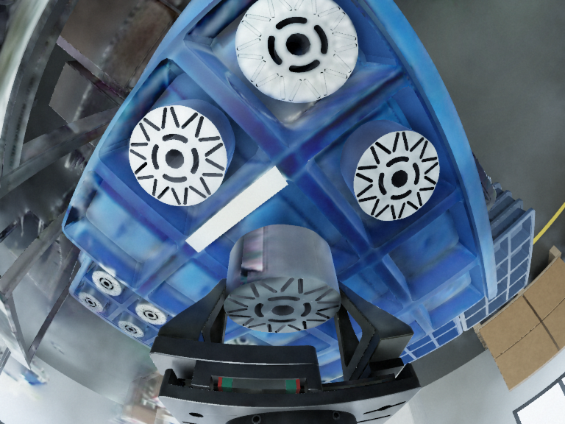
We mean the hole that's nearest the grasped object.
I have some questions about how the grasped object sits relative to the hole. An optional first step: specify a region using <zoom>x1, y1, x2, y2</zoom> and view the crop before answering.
<zoom>120, 60, 390, 330</zoom>
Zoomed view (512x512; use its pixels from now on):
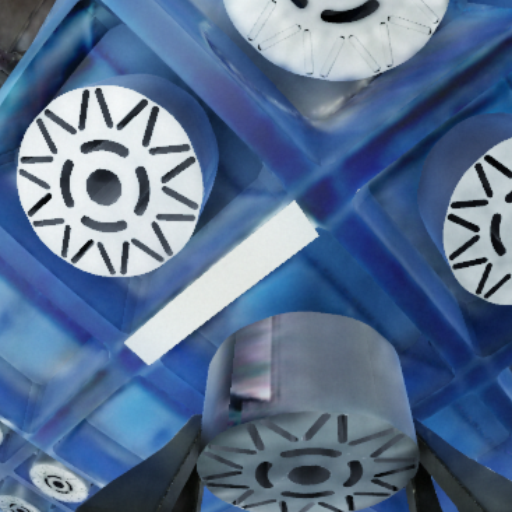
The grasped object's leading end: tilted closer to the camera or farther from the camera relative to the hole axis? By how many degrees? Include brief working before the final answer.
Leading end at (304, 382)
30 mm back along its center line: (307, 449)
If it were straight, that would be at (307, 441)
The difference has a component of 8.1 px farther from the camera
At about 1.85 px/mm, that's 8.1 / 1.85 = 4.4 mm
Its tail end leans asin(4.4 / 30) = 8° that way, so its leading end points closer to the camera
Answer: 8 degrees closer
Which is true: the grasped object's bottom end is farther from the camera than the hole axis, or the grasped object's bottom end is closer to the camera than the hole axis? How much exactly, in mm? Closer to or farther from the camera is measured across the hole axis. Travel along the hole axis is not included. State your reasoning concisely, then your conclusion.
Leading end at (304, 382), hole at (312, 370)
Gap along the axis ≈ 29.5 mm
Pushed straight in, it lands at (302, 337)
Its miss has a component of 34.0 px closer to the camera
Scale that way ≈ 1.73 px/mm
Offset = 34.0 / 1.73 = 19.7 mm
Answer: 19.7 mm closer
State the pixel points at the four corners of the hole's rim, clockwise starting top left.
(156, 359), (322, 223), (460, 376), (306, 467)
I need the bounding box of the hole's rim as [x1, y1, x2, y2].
[156, 223, 460, 467]
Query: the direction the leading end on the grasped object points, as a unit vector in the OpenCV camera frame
[-0.04, -0.63, 0.77]
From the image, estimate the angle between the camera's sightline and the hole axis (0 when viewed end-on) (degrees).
41
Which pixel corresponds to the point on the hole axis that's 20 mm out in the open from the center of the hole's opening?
(315, 401)
